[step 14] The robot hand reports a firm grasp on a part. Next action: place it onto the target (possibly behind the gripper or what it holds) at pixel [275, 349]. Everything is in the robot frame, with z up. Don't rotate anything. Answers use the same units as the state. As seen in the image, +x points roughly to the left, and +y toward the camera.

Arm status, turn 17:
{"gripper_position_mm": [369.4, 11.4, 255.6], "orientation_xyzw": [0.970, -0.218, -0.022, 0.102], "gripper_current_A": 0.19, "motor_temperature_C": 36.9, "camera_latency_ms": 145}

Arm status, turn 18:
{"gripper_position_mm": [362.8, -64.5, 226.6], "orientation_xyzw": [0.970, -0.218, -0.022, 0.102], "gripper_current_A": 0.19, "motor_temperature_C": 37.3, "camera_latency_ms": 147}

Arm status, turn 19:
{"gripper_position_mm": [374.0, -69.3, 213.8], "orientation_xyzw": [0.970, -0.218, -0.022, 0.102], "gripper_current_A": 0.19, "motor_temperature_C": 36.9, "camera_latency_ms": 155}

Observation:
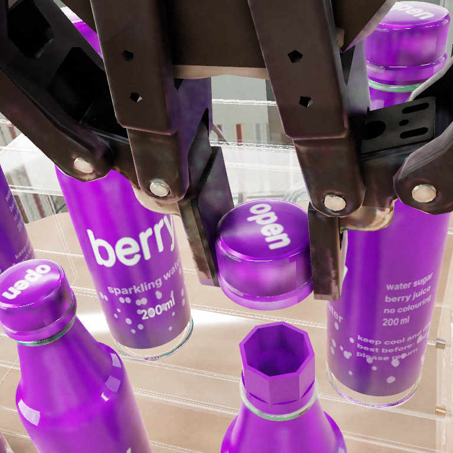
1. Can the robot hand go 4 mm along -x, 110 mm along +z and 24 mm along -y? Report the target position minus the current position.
[-4.0, -24.0, 110.0]

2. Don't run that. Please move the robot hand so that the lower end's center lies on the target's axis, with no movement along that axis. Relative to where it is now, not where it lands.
[0.1, 4.7, 0.0]

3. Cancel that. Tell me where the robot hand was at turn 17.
[369.4, 11.4, 255.6]
